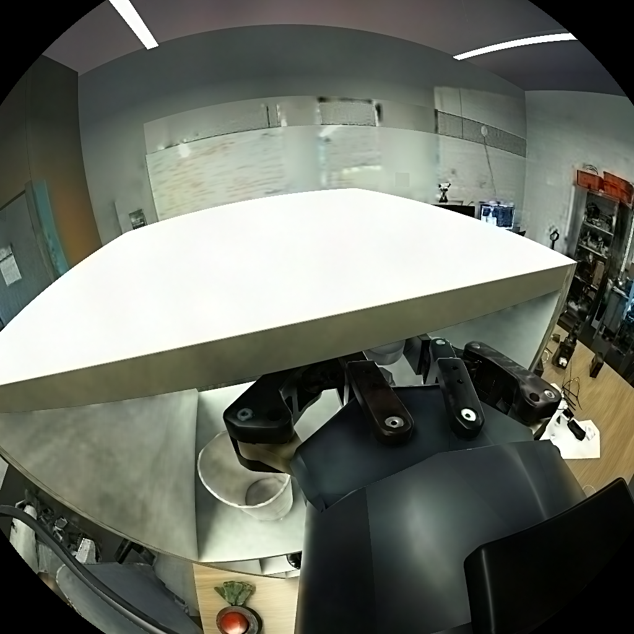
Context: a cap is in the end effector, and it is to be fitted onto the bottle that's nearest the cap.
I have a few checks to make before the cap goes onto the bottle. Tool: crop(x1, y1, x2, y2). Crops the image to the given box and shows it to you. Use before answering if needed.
crop(330, 330, 430, 430)
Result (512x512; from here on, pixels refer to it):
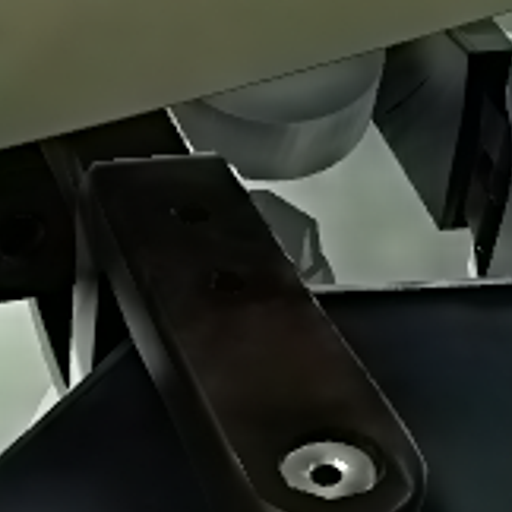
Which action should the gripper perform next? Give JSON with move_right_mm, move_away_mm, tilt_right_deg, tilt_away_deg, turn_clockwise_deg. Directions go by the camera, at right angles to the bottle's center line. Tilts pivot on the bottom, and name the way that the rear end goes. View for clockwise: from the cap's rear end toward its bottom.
{"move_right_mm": -0.6, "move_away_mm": -4.5, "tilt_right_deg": -3, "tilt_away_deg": 10, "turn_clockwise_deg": 0}
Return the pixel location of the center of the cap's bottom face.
(262, 92)
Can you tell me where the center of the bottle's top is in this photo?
(241, 244)
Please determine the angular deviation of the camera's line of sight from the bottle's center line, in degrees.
44 deg
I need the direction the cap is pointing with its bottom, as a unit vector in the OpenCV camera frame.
[0.07, 0.73, 0.68]
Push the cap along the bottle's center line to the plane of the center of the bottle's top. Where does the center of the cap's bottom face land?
(249, 221)
